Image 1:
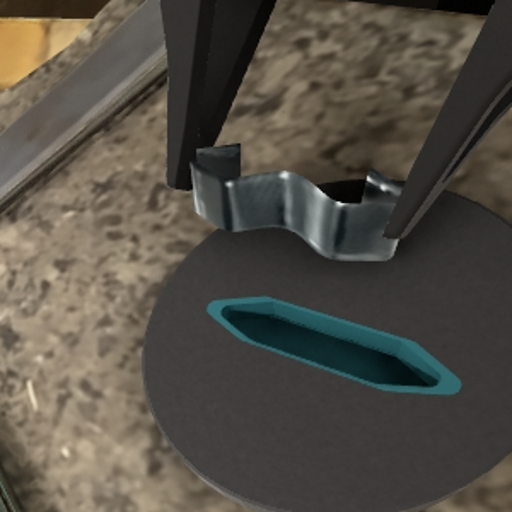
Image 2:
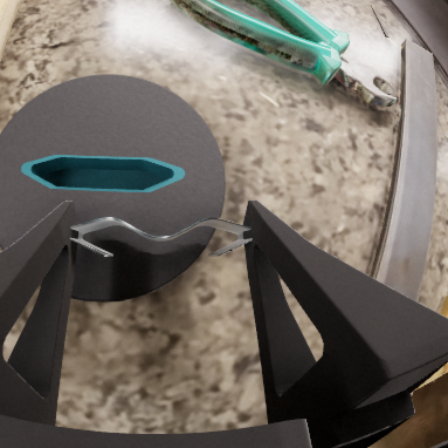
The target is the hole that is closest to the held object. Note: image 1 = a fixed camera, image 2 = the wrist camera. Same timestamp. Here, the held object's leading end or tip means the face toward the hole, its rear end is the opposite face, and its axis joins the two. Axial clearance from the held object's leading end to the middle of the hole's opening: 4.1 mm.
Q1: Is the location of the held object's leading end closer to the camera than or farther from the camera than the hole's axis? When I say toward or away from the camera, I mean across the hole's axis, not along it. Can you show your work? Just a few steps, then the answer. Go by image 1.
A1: Image 1: leading end at (285, 227), hole at (321, 340)
Image 2: leading end at (160, 240), hole at (100, 173)
Let g be the gap along the axis, d the offset away from image 1's camera, and s the offset to the right in image 1
s ≈ -7.9 mm
In image 1 it looks 35.8 mm out along the axis: 0.37 g + 0.93 d + 0.05 s = 35.8
In image 2 it looks -31.4 mm out along the axis: 0.39 g - 0.91 d - 0.13 s = -31.4
Solving: g = 4.0 mm, d = 37.3 mm
Answer: Farther
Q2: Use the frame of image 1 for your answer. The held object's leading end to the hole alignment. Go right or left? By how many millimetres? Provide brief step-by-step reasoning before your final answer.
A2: Leading end at (285, 227), hole at (321, 340)
Gap along the axis ≈ 4.1 mm
Pushed straight in, it lands at (286, 234)
Its miss has a component of 29.9 px left
Scale that way ≈ 3.78 px/mm
Offset = 29.9 / 3.78 = 7.9 mm
Answer: Right, 7.9 mm
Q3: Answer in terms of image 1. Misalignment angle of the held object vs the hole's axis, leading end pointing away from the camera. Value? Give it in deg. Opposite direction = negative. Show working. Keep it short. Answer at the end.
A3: If it were straight, the held object would be seen about 31° from end-on
It's seen about 38° from end-on
Its rear end leans 38 - 31 = 7° farther from the camera, so its leading end points closer to the camera
Answer: -7
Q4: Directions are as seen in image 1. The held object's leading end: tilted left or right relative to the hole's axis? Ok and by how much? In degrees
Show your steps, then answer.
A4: Leading end at (285, 227)
20 mm back along its center line: (289, 181)
If it were straight, that would be at (282, 189)
The difference has a component of 7.8 px right
At about 4.1 px/mm, that's 7.8 / 4.1 = 1.9 mm
Its rear end leans asin(1.9 / 20) = 5° that way, so its leading end points left
Answer: Left, 5°
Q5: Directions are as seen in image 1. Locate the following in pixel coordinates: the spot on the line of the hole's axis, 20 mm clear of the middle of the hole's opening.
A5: (321, 312)
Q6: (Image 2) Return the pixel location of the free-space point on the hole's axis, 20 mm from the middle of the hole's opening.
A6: (93, 153)
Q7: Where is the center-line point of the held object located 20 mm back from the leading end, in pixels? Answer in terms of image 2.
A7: (161, 238)
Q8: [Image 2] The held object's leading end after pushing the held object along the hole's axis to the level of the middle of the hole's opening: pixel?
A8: (160, 242)
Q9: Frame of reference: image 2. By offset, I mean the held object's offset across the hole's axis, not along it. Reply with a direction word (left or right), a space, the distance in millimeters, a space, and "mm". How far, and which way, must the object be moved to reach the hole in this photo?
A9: left 18.9 mm
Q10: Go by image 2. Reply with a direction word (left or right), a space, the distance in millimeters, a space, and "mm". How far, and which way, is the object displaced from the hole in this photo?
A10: right 18.9 mm
